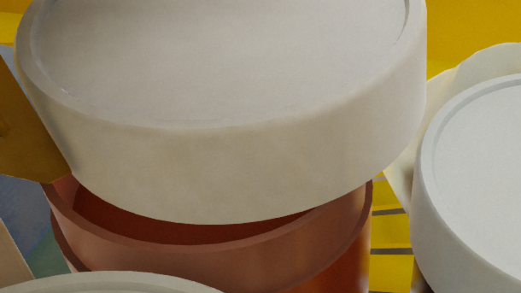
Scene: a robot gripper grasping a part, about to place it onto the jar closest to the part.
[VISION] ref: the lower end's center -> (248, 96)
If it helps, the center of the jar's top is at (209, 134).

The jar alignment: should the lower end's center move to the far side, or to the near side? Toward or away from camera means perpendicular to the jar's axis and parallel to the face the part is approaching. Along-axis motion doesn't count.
Near side

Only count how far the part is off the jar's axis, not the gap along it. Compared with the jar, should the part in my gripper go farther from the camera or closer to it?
It should go closer to the camera.

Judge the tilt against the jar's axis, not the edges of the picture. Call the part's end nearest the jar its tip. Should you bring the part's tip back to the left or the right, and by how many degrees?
The left, 5°

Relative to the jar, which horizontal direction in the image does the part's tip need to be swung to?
Left
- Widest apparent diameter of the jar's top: 333 px
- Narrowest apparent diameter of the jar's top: 205 px
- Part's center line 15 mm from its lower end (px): (227, 5)
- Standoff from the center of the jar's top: 5 mm
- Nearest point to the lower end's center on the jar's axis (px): (204, 106)
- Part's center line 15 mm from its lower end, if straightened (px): (236, 5)
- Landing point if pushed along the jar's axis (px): (251, 123)
